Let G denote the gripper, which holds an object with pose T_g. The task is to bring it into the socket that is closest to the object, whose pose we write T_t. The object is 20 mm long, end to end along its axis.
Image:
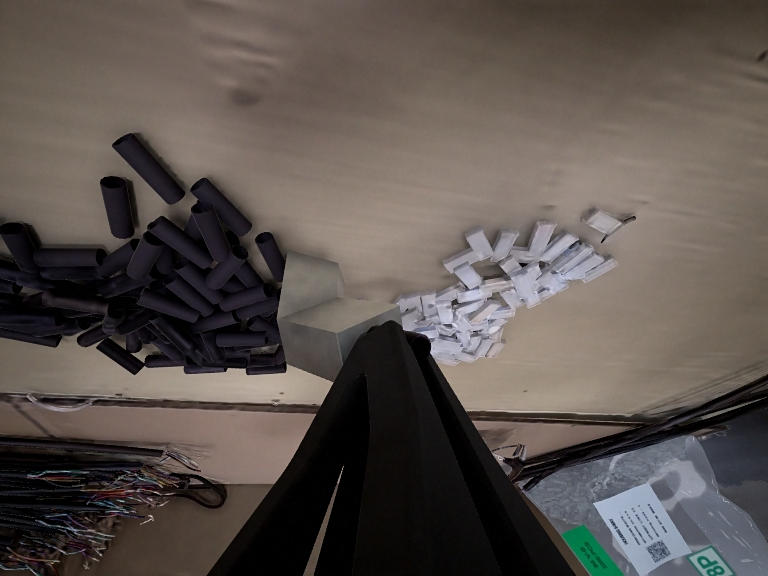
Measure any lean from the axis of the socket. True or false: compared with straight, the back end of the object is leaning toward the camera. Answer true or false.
true

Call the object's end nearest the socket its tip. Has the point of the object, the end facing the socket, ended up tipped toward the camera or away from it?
Away from it
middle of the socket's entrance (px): (366,346)
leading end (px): (376,336)
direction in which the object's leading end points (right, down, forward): [-0.53, -0.01, 0.85]
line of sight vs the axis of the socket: 43.8 deg
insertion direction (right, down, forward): [-0.71, -0.05, 0.71]
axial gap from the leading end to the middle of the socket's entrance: 2.7 mm
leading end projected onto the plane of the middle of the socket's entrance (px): (369,335)
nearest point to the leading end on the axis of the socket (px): (373,348)
